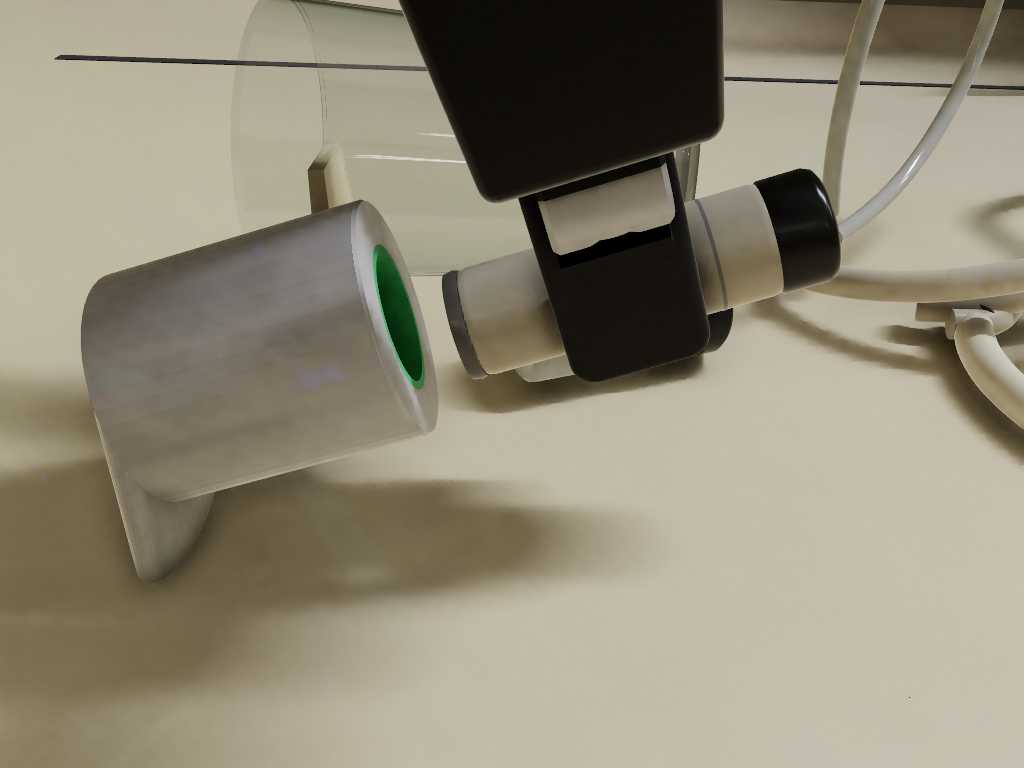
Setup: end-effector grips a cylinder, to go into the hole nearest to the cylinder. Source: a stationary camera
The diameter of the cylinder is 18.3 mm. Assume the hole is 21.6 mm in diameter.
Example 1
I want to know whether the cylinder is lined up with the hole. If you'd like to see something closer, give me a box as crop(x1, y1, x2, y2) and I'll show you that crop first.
crop(260, 0, 860, 600)
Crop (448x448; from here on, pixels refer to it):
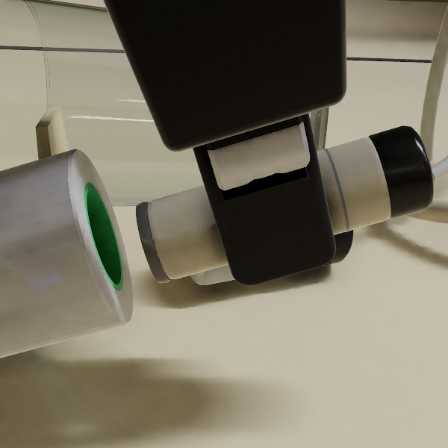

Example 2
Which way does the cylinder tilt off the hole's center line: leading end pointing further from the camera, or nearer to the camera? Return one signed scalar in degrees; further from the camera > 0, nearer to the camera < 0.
0.8

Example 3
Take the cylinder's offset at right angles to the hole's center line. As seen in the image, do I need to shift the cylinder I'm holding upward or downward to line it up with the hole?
upward
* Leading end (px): (148, 244)
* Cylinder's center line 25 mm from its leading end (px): (258, 212)
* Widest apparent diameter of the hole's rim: 99 px
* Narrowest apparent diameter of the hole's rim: 21 px
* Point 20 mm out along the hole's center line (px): (192, 212)
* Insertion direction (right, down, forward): [-0.96, 0.26, 0.12]
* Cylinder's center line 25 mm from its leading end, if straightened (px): (258, 213)
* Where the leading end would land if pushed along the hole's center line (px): (111, 254)
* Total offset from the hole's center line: 4.5 mm
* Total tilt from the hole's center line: 1.0°
